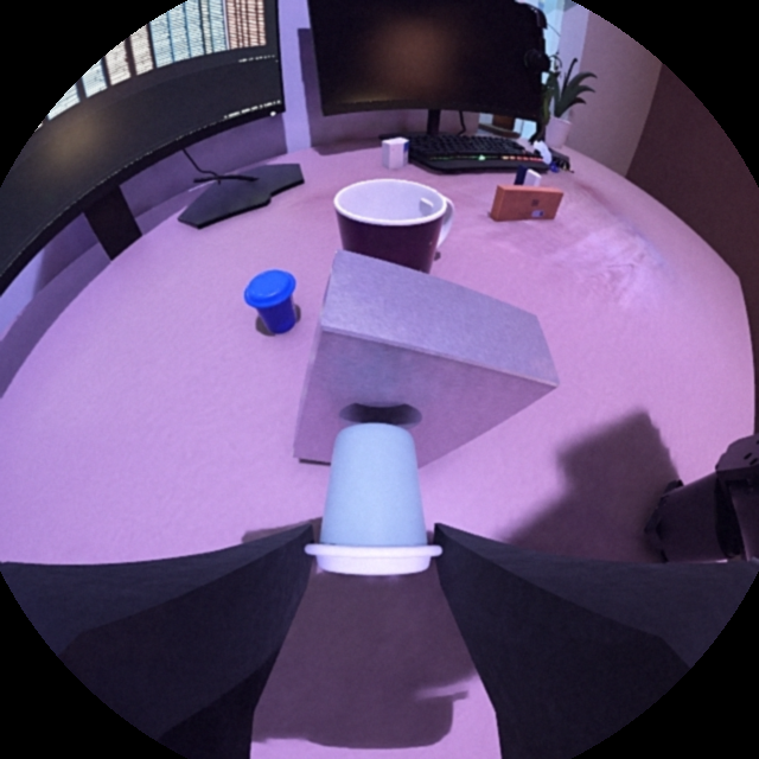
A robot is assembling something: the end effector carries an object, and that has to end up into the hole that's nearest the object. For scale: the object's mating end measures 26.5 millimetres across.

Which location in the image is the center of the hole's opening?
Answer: [380, 418]
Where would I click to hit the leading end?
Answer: [374, 437]
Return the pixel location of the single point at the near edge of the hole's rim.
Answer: [381, 400]
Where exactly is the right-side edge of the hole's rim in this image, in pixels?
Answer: [421, 419]
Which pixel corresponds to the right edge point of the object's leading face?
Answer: [412, 437]
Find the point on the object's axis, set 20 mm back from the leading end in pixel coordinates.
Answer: [373, 498]
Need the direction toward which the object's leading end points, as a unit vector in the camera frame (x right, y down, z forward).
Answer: [0.00, -0.84, 0.55]
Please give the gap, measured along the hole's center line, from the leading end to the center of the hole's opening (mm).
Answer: 6.3
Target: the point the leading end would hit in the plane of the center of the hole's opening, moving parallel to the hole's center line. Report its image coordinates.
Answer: [375, 419]
